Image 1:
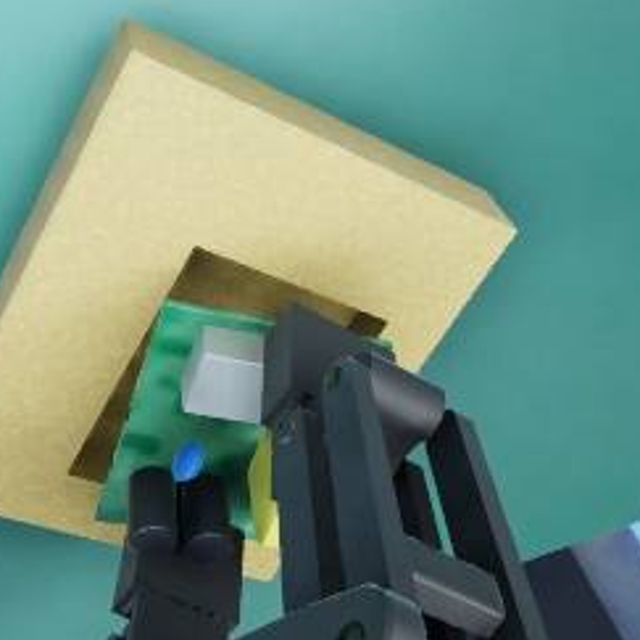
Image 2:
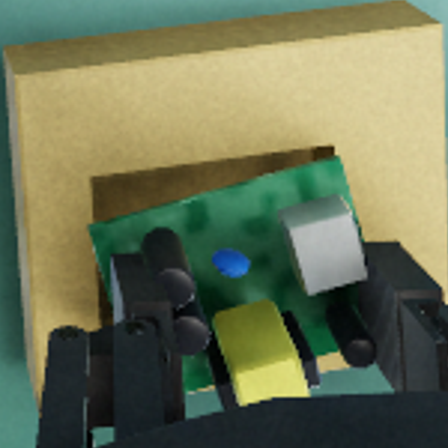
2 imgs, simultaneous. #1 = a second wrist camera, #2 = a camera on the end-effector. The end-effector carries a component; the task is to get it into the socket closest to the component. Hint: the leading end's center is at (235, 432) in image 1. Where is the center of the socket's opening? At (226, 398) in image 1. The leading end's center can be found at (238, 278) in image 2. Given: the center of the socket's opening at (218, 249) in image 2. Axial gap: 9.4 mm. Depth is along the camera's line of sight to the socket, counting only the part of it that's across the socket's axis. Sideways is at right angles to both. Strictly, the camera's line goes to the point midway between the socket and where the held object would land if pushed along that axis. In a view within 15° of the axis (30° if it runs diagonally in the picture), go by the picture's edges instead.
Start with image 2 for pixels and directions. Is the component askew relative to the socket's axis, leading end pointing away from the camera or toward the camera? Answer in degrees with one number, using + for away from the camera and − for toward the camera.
5
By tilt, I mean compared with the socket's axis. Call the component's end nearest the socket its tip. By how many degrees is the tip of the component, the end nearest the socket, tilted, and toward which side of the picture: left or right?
6° to the right
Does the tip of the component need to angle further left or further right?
Further left
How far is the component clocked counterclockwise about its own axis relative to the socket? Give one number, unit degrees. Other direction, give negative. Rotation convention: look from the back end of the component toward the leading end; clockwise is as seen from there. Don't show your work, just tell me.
12
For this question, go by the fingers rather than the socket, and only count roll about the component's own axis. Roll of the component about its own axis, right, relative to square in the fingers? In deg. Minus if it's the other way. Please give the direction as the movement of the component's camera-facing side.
-13
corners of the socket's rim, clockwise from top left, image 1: (194, 245), (389, 321), (251, 524), (66, 474)
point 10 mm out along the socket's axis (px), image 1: (235, 436)
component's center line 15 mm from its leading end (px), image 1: (243, 504)
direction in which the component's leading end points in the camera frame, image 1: [-0.12, -0.62, 0.78]
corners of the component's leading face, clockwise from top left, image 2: (86, 224), (338, 153), (388, 332), (140, 401)
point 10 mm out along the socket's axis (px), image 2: (237, 280)
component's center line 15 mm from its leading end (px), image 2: (259, 330)
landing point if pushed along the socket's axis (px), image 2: (220, 249)
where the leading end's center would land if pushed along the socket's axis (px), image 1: (227, 396)
